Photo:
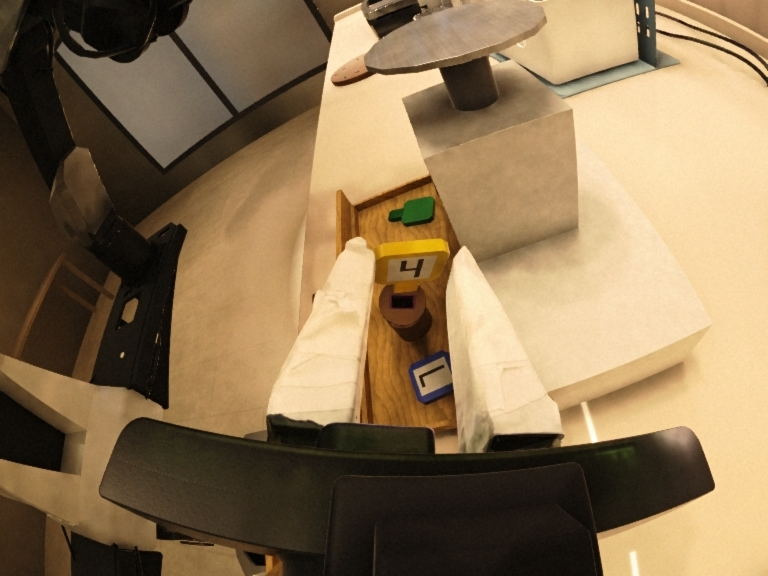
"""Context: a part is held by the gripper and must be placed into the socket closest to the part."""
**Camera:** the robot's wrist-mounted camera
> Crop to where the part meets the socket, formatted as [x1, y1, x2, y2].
[350, 250, 450, 350]
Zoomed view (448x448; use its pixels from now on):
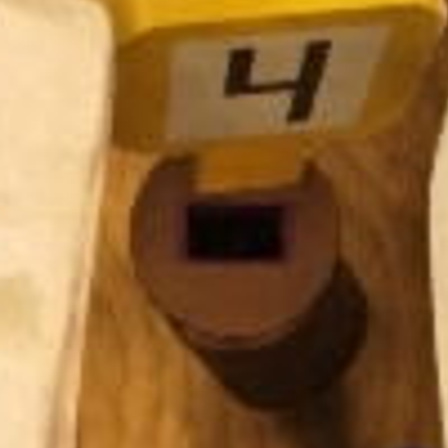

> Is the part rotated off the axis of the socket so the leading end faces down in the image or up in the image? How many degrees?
Down, 12°

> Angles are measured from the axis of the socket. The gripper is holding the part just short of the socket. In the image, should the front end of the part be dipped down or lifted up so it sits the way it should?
up

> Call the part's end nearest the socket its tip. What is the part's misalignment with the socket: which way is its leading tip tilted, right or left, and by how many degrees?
Left, 4 degrees

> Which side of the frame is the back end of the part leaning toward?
Right

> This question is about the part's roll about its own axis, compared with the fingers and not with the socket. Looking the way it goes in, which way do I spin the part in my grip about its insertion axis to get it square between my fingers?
Clockwise

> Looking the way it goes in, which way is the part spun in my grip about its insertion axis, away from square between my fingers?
Counterclockwise

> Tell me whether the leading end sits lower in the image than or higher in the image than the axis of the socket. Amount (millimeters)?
Higher, 2.0 mm

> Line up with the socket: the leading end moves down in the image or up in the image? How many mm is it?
Down, 2.0 mm

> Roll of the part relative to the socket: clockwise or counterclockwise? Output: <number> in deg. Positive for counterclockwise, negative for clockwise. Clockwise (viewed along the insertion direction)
9

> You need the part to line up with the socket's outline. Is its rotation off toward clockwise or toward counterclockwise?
It's off toward counterclockwise.

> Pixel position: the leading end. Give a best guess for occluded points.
(242, 174)

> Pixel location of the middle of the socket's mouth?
(234, 232)

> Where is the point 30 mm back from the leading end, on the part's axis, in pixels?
(272, 38)

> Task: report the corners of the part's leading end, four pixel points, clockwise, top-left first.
(194, 160), (284, 151), (290, 189), (199, 198)

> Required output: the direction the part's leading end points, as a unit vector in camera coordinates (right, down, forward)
[-0.03, 0.37, 0.93]

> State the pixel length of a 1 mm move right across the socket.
8.7
